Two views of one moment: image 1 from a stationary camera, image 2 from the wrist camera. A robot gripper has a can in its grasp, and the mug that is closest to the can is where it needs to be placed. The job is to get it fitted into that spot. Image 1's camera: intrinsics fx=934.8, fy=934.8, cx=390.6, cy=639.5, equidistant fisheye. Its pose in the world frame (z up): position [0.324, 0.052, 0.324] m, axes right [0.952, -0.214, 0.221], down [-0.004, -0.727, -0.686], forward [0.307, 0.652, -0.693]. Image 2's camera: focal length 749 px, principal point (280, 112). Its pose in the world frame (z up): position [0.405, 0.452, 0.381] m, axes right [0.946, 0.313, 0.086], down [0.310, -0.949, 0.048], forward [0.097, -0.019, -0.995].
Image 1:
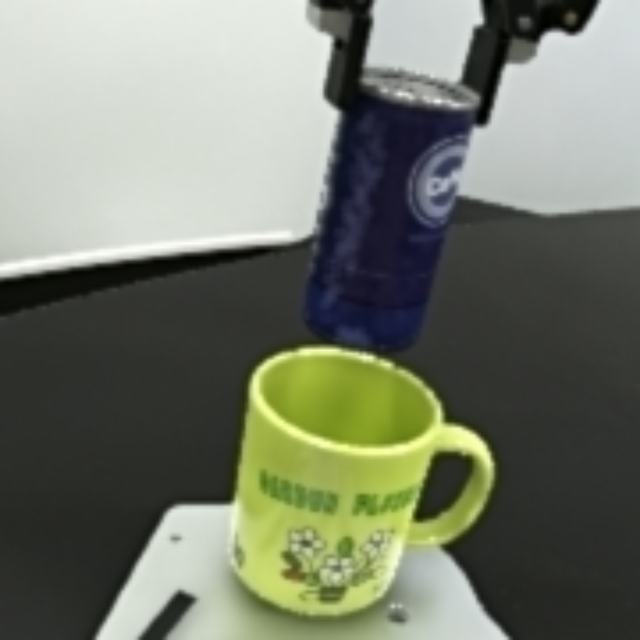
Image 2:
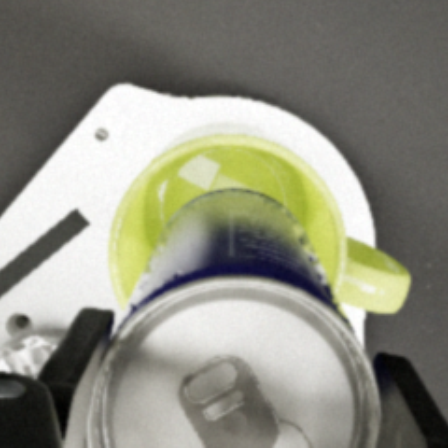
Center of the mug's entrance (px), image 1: (348, 395)
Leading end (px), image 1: (360, 325)
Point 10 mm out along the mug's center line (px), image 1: (352, 376)
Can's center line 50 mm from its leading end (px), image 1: (384, 217)
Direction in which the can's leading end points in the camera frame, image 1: [-0.20, 0.68, 0.70]
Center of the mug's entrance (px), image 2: (229, 254)
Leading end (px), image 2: (233, 267)
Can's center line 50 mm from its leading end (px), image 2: (233, 319)
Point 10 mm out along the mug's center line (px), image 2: (229, 261)
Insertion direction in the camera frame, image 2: [-0.09, -0.05, 1.00]
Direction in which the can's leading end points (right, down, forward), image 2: [-0.06, -0.04, 1.00]
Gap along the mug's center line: 33.4 mm
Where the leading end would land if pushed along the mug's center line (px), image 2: (231, 243)
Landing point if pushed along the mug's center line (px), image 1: (345, 391)
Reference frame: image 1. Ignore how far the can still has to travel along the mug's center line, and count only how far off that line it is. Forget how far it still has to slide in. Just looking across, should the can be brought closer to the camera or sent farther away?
closer
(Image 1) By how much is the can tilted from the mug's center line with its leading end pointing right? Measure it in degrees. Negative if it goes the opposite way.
1
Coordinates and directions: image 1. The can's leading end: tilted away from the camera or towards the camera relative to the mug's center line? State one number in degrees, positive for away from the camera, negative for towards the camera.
1
